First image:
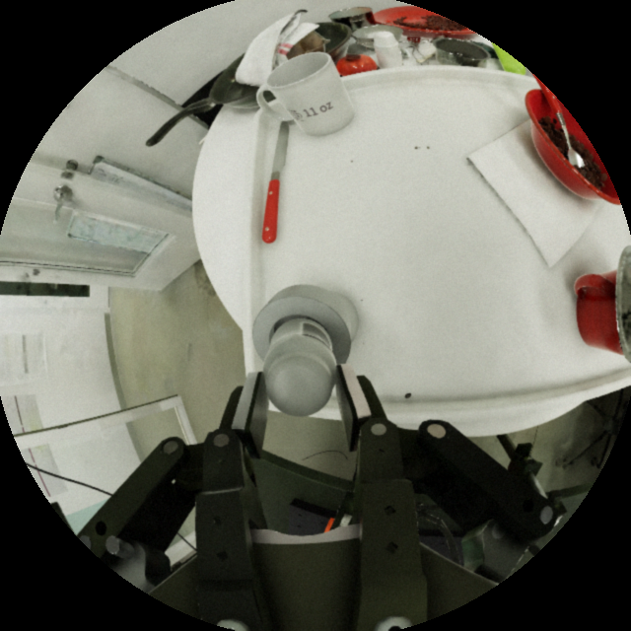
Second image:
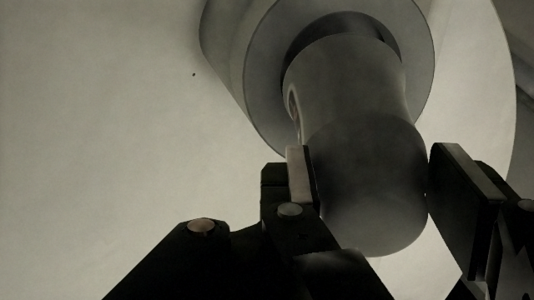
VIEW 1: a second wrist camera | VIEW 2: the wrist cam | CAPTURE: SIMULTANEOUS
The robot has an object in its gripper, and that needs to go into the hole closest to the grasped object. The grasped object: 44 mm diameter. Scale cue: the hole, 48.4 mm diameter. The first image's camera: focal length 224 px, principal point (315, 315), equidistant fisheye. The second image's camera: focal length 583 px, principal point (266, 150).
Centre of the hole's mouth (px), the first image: (299, 343)
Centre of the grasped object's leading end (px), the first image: (301, 349)
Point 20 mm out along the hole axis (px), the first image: (293, 359)
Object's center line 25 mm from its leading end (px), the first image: (300, 359)
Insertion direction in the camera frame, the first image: [0.14, -0.42, 0.90]
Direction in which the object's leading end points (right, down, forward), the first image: [-0.05, -0.10, 0.99]
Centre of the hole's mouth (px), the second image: (342, 76)
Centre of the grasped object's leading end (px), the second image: (343, 86)
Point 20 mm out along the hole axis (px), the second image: (362, 89)
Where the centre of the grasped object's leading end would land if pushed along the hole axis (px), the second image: (334, 80)
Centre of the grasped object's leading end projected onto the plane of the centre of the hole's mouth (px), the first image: (303, 342)

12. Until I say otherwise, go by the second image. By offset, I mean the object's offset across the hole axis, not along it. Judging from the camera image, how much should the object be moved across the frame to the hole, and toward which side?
3 mm toward the right

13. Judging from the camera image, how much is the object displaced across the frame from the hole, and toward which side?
3 mm toward the left

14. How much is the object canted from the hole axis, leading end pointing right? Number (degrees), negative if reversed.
10.8

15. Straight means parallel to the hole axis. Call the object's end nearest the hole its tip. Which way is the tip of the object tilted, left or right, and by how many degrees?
Right, 10.8 degrees

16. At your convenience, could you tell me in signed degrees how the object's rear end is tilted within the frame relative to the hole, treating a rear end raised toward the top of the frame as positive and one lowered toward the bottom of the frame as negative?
-18.5°

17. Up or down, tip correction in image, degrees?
Down 18.5°

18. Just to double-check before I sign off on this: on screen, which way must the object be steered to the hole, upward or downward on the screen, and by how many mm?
Upward, 2 mm

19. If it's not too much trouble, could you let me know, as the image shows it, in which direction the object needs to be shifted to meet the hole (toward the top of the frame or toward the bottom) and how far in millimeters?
Toward the top of the frame, 2 mm
